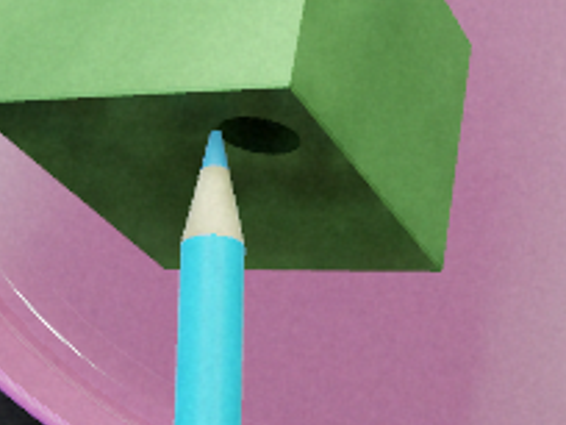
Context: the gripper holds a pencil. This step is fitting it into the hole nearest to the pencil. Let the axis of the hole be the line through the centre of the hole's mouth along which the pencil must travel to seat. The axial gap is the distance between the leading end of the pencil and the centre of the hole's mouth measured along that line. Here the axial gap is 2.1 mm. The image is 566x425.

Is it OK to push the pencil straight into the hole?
Not yet. Swing the pencil's rear end 9° to the left, pivoting on its leading end. Shift the pencil 5 mm to the right and 4 mm away from the viewer. Then push it straight in.
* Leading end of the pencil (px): (215, 130)
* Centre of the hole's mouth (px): (258, 136)
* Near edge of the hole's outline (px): (262, 118)
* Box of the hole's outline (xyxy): [217, 116, 300, 154]
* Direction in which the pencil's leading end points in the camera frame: [0.03, -0.92, 0.40]
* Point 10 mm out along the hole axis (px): (244, 212)
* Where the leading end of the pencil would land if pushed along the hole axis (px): (219, 114)
